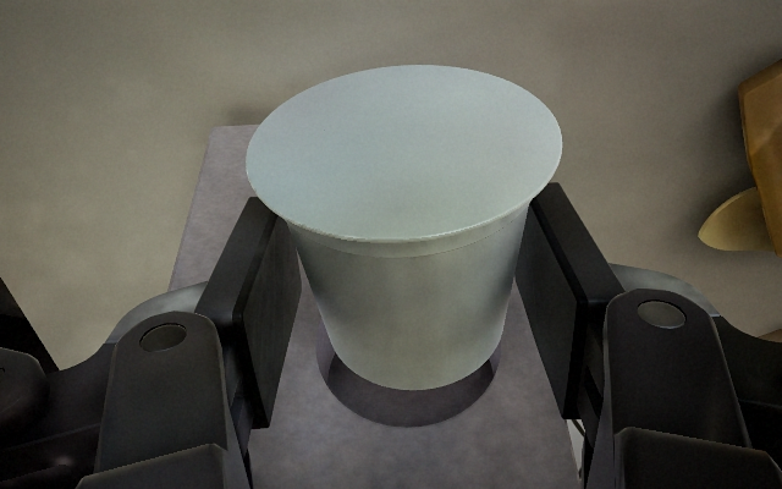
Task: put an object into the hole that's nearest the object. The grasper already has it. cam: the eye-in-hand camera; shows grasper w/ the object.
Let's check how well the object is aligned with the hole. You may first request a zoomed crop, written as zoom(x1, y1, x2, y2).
zoom(190, 9, 670, 489)
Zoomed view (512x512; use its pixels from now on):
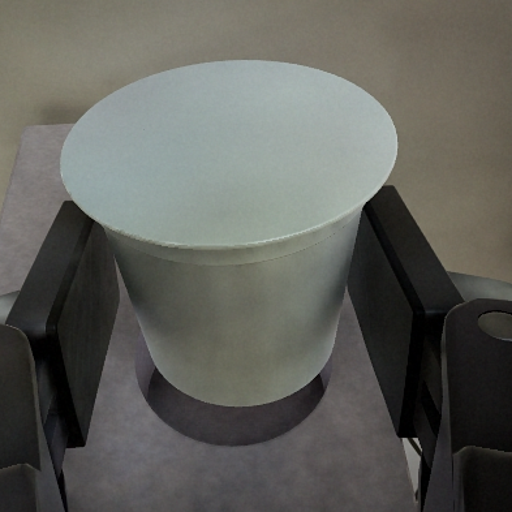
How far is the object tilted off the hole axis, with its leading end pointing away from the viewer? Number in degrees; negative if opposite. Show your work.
Leading end at x=240, y=327
30 mm back along its center line: x=231, y=210
If it were straight, that would be at x=236, y=227
The difference has a component of 18.6 px away from the viewer
At about 4.46 px/mm, that's 18.6 / 4.46 = 4.2 mm
Its tail end leans asin(4.2 / 30) = 8° that way, so its leading end points toward the viewer
=> -8
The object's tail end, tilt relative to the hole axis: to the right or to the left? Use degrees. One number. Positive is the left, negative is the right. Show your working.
Leading end at x=240, y=327
30 mm back along its center line: x=231, y=210
If it were straight, that would be at x=236, y=227
The difference has a component of 4.1 px to the left
At about 6.06 px/mm, that's 4.1 / 6.06 = 0.7 mm
Its tail end leans asin(0.7 / 30) = 1° that way, so its leading end points to the right
=> 1
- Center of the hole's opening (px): x=232, y=350
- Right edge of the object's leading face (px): x=334, y=321
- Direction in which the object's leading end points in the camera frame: [0.08, 0.74, 0.67]
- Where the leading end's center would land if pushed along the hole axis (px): x=241, y=349
